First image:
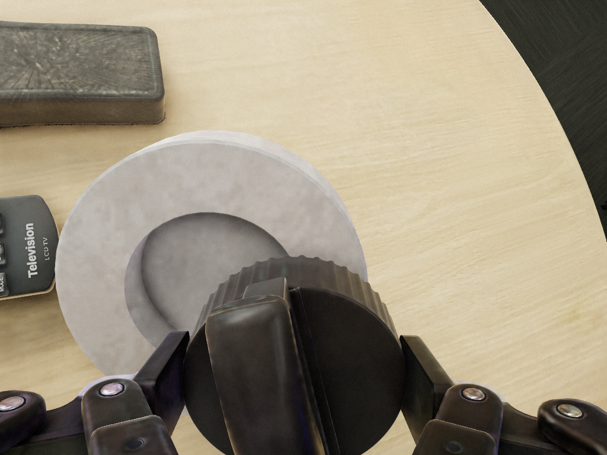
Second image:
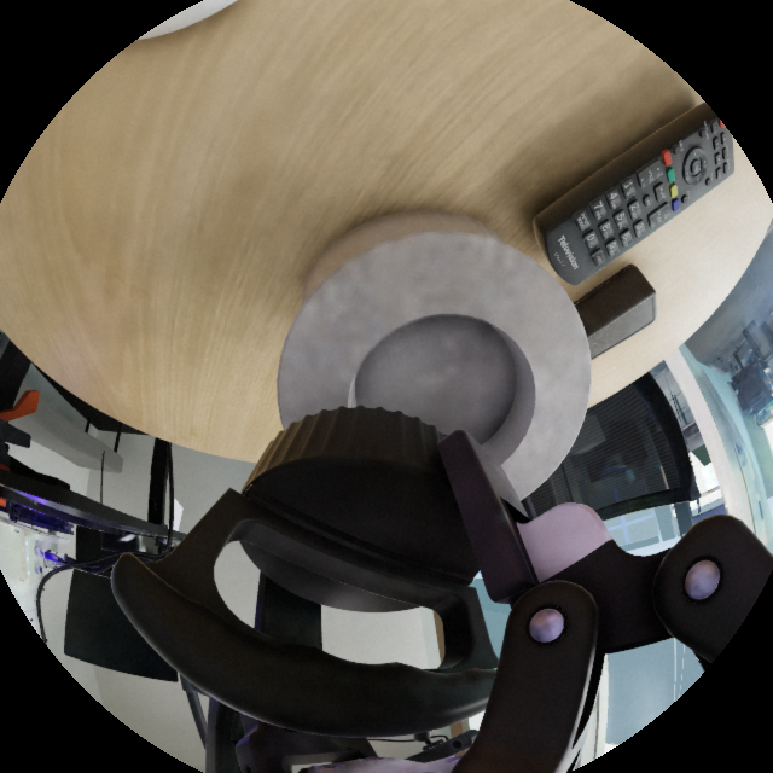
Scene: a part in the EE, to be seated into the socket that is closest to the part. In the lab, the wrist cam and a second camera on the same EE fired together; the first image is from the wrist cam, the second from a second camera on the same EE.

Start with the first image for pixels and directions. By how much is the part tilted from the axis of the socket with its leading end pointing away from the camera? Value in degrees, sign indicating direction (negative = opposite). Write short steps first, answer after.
If it were straight, the part would be seen about 35° from end-on
It's seen about 34° from end-on
Its back end leans 35 - 34 = 1° toward the camera, so its leading end points away from the camera
So: 1

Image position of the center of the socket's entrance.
(213, 296)

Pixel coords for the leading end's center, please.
(294, 346)

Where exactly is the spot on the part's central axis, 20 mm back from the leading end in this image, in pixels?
(294, 385)

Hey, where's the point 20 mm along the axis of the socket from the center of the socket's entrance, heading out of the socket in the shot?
(203, 323)

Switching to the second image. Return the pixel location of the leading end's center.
(365, 504)

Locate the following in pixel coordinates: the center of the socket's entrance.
(446, 413)

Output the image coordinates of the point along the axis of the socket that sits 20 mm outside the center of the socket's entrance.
(456, 443)

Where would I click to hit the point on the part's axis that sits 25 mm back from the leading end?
(357, 572)

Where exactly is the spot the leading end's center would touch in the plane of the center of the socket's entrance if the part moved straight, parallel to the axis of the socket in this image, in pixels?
(371, 456)

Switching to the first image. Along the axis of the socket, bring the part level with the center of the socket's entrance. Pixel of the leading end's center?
(295, 308)
